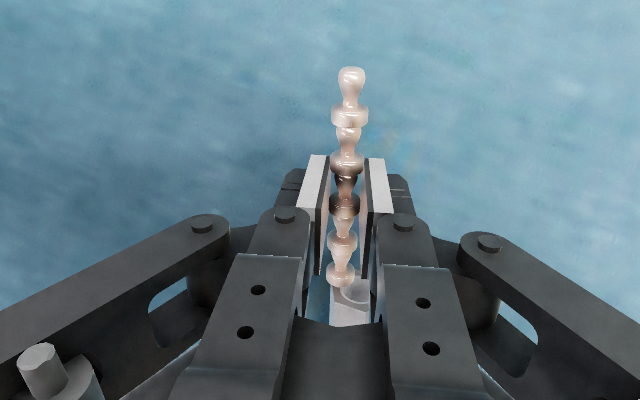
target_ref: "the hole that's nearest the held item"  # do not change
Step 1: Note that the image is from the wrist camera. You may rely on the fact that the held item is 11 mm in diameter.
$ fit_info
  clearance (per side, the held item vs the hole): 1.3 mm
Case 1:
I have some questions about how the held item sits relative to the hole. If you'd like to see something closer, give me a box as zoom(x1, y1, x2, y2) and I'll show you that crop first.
zoom(260, 180, 430, 350)
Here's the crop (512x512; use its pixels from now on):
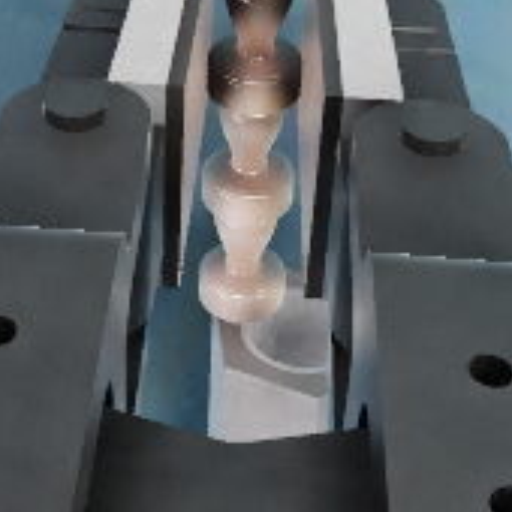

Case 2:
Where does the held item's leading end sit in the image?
[241, 295]

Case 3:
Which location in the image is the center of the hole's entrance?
[301, 328]

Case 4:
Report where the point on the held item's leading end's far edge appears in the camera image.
[244, 266]

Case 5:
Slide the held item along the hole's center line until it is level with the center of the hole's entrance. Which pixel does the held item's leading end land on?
[240, 302]

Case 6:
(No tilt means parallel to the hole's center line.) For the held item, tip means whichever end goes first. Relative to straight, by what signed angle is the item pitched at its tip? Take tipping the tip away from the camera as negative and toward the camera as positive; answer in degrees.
-3°

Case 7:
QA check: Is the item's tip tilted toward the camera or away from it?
The tip is tilted 3° away from the camera.

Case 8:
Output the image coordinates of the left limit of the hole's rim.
[246, 323]

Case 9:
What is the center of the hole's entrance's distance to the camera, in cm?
15.6 cm

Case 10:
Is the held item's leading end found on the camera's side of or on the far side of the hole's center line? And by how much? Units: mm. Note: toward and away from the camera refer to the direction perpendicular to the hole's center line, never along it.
Far side, 4.0 mm

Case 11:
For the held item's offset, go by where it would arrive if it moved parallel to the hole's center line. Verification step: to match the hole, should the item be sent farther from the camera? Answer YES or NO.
NO

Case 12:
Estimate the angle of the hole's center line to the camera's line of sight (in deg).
48 degrees

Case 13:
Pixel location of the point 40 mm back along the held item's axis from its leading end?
[256, 30]

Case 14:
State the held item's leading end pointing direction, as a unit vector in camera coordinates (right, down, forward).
[-0.02, 0.84, 0.54]

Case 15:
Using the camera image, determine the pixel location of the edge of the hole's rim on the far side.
[302, 292]

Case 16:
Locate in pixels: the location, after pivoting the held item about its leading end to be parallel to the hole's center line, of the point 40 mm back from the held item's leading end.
[256, 22]
